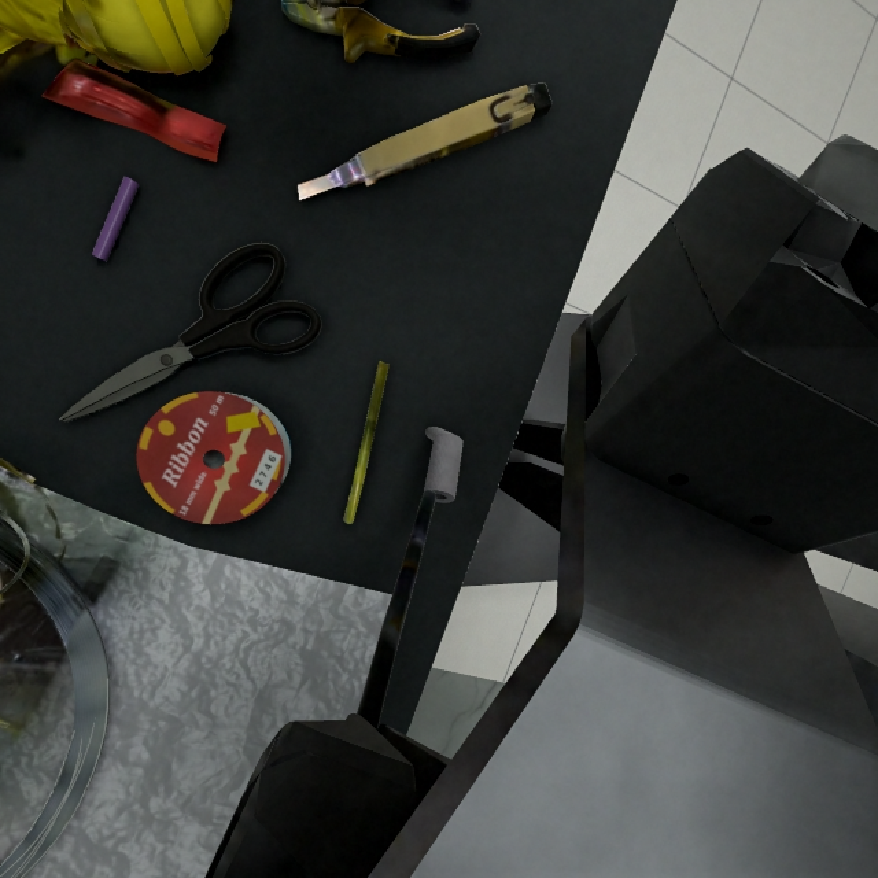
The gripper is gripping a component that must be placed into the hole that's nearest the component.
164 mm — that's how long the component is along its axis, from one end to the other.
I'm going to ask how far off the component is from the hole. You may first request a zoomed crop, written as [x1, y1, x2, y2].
[350, 450, 490, 590]
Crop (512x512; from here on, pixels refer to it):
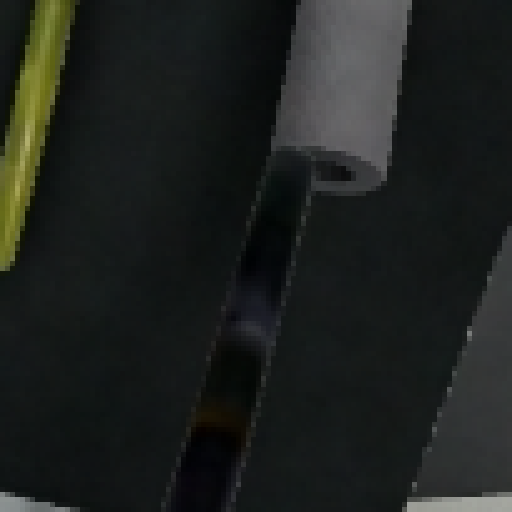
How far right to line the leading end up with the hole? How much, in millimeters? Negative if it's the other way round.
5.2
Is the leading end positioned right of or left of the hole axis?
left
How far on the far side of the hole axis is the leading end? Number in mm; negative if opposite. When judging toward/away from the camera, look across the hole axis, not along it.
-7.6
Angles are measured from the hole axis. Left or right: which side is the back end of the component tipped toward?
Left
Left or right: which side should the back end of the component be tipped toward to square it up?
Right
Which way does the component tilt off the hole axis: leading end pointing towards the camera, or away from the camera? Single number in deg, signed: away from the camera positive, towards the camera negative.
23
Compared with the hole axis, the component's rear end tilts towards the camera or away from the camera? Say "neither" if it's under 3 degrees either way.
towards
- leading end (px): [294, 158]
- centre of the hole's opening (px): [326, 171]
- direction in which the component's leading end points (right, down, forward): [0.17, -0.56, 0.81]
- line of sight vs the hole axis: 68 degrees
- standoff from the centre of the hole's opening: 1.9 mm
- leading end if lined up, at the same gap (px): [324, 182]
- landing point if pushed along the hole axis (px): [296, 146]
